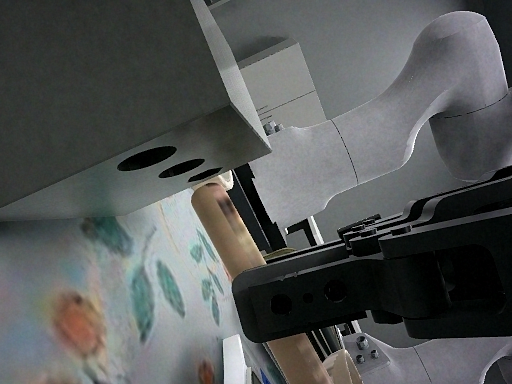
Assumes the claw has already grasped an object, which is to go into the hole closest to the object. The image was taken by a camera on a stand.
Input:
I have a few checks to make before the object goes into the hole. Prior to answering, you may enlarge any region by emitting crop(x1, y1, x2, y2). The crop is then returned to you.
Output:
crop(80, 100, 290, 310)
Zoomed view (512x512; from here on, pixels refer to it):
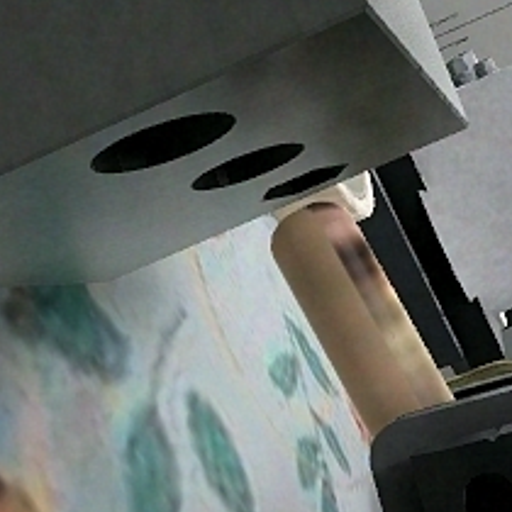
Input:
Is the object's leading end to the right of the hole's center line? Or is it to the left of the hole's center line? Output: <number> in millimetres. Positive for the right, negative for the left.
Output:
+4
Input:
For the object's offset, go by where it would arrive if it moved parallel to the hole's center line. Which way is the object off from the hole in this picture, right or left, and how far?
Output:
Right, 4 mm
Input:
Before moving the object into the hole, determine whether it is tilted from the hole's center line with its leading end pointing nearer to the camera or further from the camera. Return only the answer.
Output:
further
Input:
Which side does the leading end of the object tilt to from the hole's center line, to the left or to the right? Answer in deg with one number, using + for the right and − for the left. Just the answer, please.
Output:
-7
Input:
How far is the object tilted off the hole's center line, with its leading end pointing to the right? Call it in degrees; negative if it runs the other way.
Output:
-7
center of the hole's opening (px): [248, 167]
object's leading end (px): [298, 211]
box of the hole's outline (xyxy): [190, 143, 304, 190]
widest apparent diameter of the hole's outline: 120 px
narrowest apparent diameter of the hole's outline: 25 px
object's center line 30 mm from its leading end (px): [400, 396]
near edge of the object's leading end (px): [296, 204]
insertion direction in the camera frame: [-0.37, -0.92, 0.09]
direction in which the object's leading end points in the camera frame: [-0.49, -0.86, 0.12]
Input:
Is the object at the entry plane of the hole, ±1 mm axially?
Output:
no
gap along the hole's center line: 9 mm
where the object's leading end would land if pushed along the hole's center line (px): [276, 154]
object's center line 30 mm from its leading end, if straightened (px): [375, 408]
